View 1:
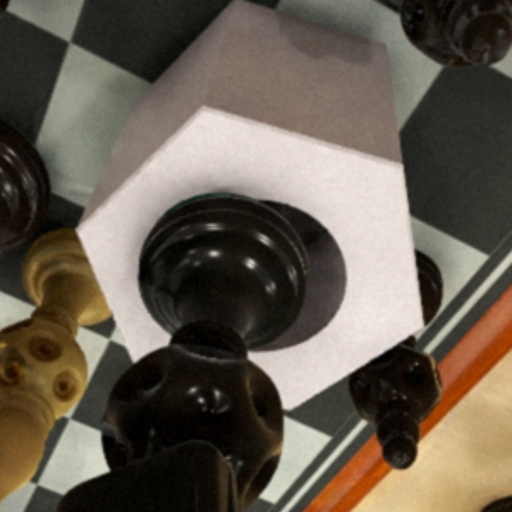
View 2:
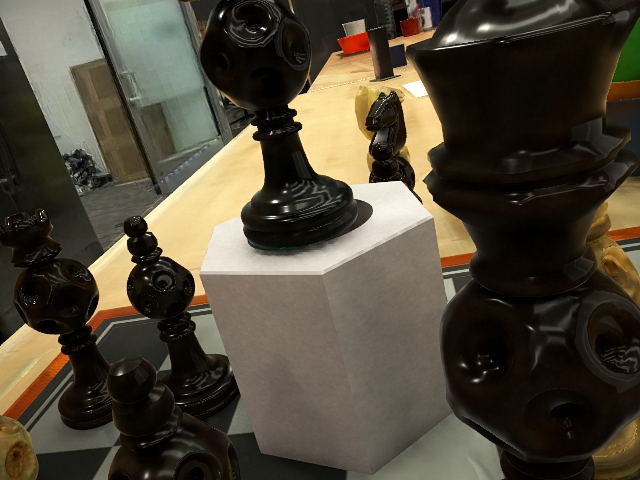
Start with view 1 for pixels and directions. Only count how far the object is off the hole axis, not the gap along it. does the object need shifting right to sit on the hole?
yes
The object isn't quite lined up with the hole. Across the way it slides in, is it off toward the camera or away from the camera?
toward
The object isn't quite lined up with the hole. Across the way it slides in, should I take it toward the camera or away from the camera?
away
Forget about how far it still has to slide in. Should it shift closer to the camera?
No
